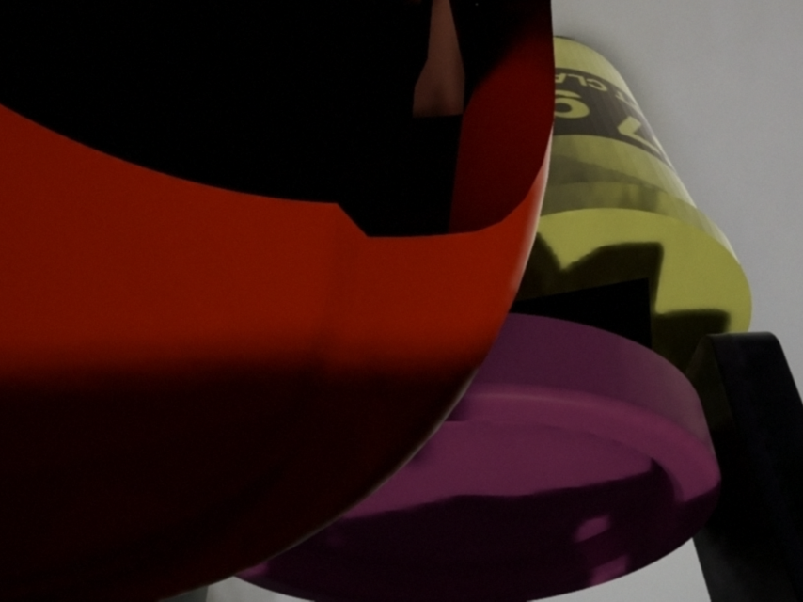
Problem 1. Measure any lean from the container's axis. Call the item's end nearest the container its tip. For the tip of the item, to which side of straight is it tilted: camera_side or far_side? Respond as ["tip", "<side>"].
["tip", "camera_side"]
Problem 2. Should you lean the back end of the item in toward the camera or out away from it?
toward
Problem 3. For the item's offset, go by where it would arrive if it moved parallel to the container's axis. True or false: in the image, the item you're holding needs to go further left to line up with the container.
False
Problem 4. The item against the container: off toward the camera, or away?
toward the camera
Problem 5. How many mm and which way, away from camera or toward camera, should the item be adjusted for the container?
12.7 mm away from the camera.
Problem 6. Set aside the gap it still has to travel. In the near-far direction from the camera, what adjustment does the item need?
Move it farther from the camera.
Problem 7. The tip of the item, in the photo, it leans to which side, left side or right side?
right
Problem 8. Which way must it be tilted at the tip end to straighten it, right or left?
left
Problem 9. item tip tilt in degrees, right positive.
2
